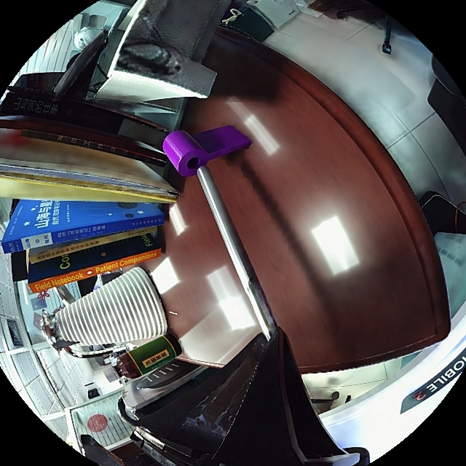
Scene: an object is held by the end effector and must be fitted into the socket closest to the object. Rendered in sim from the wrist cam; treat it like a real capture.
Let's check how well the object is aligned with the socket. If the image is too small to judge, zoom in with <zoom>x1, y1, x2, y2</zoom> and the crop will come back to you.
<zoom>160, 120, 260, 220</zoom>
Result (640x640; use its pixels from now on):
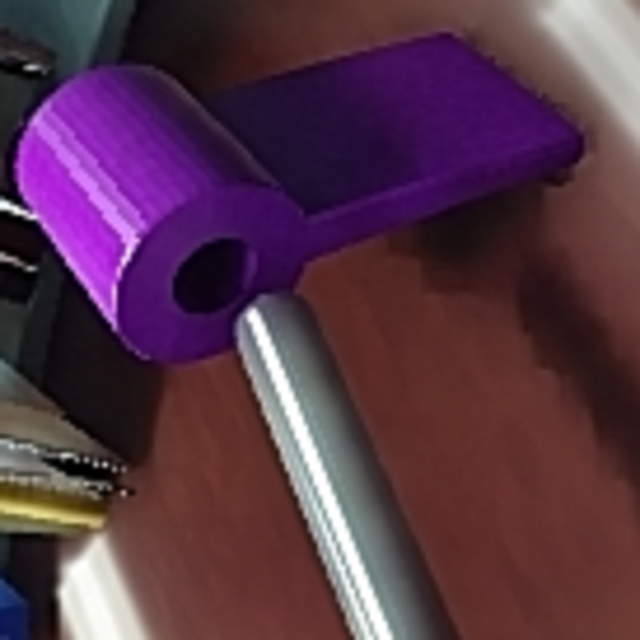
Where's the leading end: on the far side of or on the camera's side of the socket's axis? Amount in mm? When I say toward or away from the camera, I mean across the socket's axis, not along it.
far side, 6.1 mm
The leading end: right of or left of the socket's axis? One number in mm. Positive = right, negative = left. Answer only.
2.4
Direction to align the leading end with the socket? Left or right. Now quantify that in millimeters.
left, 2.4 mm
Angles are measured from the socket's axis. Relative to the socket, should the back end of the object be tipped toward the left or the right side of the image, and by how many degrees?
Toward the right side, 13 degrees
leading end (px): [269, 309]
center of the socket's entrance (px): [214, 277]
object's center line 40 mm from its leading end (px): [385, 584]
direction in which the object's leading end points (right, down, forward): [-0.38, -0.88, 0.30]
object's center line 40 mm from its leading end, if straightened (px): [457, 534]
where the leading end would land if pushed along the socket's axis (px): [252, 290]
